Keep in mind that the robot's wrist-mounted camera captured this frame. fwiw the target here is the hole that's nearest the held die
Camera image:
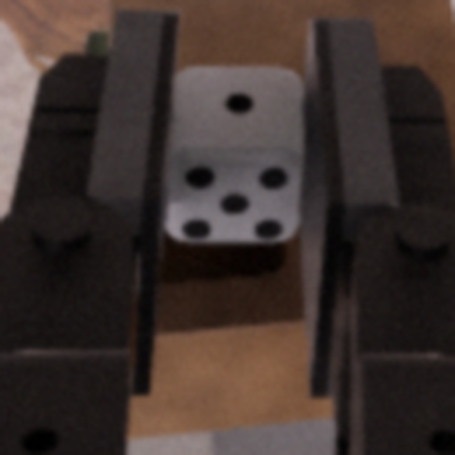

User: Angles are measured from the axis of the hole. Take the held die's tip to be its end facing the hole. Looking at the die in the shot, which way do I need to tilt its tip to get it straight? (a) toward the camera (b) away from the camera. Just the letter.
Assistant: a

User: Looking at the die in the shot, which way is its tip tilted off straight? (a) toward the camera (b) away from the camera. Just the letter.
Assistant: b

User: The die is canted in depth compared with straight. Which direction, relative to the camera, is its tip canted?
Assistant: Away from the camera

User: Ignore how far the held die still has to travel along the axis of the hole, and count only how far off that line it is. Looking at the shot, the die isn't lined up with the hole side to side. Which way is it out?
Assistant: Right

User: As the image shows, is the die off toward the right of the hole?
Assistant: Yes

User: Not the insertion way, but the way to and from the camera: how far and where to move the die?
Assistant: 3.1 mm farther from the camera

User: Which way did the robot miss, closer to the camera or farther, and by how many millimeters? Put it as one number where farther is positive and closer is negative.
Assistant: -3.1 mm

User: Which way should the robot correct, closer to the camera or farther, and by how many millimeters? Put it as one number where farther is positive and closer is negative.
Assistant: +3.1 mm

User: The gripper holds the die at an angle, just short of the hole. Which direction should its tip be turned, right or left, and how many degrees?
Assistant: Right, 4 degrees

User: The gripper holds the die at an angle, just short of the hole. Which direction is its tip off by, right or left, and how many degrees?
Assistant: Left, 4 degrees

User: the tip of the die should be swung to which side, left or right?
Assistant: right
